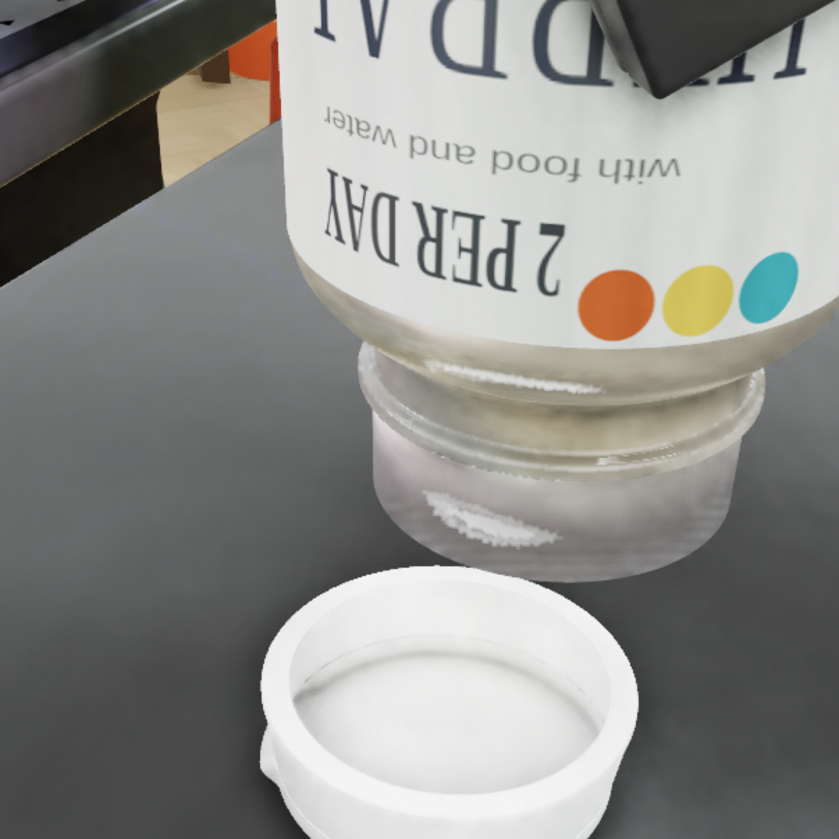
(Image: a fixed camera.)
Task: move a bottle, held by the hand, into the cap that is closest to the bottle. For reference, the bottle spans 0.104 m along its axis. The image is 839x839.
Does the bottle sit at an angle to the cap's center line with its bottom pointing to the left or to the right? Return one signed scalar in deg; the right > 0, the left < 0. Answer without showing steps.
+2

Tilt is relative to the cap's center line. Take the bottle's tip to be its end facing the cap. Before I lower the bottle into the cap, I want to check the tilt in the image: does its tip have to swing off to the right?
No

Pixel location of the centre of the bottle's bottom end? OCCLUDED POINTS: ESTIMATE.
x=550, y=474

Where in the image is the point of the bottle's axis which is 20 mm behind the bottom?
x=566, y=288

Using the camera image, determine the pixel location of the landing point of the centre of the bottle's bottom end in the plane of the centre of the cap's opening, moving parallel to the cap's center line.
x=527, y=670

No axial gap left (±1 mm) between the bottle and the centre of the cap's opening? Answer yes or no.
no

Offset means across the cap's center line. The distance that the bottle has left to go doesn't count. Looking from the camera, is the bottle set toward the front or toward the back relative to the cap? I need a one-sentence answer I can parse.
It is set toward the back.

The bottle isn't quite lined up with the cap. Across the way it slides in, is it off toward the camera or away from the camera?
away

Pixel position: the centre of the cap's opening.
x=449, y=676

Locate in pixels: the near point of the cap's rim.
x=434, y=794

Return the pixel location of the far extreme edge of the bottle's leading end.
x=554, y=388

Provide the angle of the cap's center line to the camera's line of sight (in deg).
49

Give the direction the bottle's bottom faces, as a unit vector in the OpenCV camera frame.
[-0.01, 0.81, 0.59]

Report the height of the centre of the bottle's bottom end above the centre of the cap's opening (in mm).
25.7

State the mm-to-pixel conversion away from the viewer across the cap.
6.0

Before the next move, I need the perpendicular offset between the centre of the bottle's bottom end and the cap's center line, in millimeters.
8.7
